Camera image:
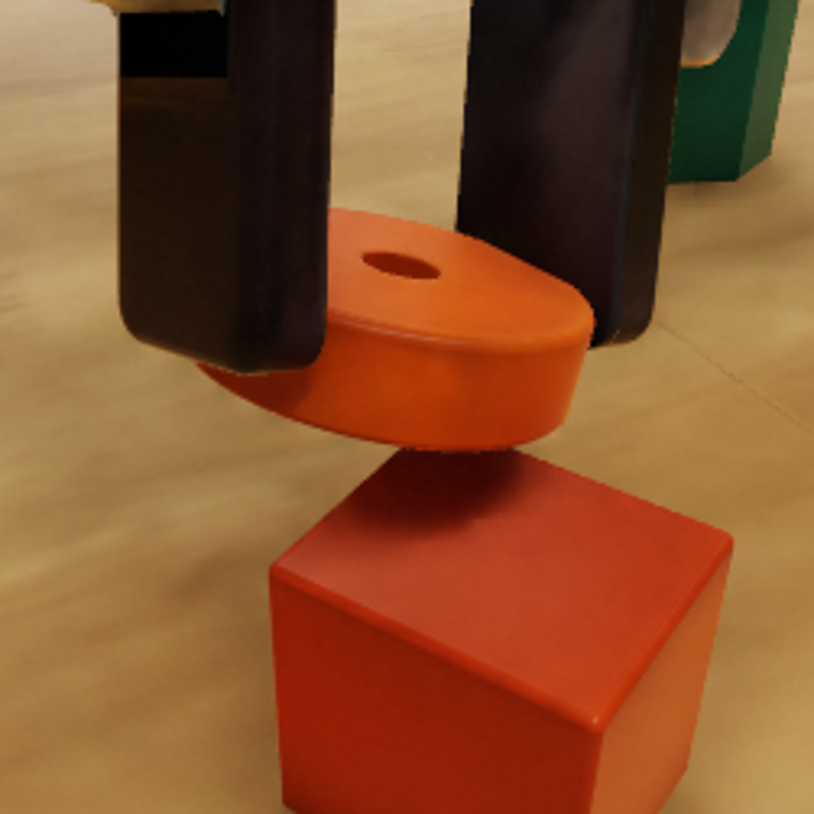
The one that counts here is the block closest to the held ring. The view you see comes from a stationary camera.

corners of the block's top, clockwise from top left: (259, 565), (432, 411), (741, 528), (602, 728)

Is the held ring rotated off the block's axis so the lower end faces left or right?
left

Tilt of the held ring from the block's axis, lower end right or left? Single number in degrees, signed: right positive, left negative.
-11
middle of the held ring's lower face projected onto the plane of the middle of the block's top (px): (374, 447)

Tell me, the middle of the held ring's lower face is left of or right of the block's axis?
left

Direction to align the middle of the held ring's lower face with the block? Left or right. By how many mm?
right, 12.3 mm

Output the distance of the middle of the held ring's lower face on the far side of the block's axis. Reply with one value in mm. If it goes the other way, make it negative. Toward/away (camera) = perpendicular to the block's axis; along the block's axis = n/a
14.1
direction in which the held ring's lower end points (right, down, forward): [-0.20, 0.90, 0.40]
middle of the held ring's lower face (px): (374, 366)
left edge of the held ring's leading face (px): (179, 324)
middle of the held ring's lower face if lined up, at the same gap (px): (510, 461)
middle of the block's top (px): (504, 546)

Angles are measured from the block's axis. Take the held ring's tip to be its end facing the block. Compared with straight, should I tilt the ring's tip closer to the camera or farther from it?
Farther from the camera.

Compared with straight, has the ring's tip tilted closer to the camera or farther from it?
Closer to the camera.
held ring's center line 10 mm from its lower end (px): (396, 264)
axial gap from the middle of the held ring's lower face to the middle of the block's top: 9.5 mm
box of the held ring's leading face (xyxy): [175, 295, 567, 456]
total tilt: 17°
